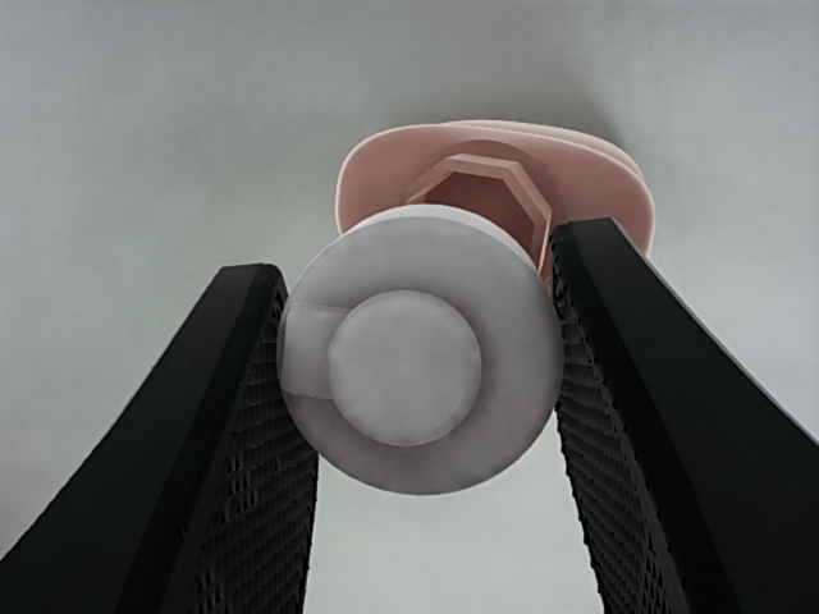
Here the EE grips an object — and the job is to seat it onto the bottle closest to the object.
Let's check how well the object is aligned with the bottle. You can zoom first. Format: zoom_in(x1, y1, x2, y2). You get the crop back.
zoom_in(140, 0, 650, 510)
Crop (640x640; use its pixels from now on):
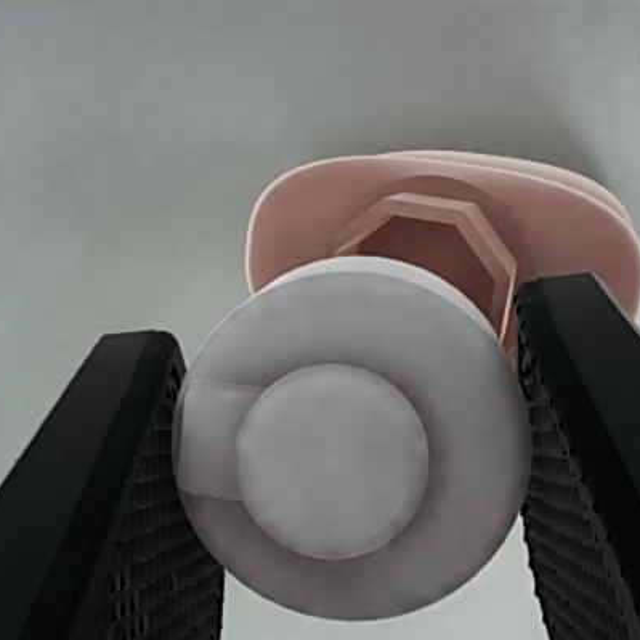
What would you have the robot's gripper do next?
Swing the object's rear end 8° to the left, pivoting on its leading end. Move the object 1.4 mm to the right and 6.6 mm toward the top of the picture. Then slide it straight on.
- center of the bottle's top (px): (408, 300)
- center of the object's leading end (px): (360, 408)
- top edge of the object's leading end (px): (361, 254)
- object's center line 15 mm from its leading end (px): (347, 458)
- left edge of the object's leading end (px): (208, 405)
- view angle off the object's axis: 14°
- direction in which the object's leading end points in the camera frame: [0.08, -0.20, 0.98]
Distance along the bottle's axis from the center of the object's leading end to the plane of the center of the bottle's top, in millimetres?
Hard to tell from nearly end-on: probably 9 to 20 mm. A side view would help.
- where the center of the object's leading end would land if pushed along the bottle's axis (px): (393, 365)
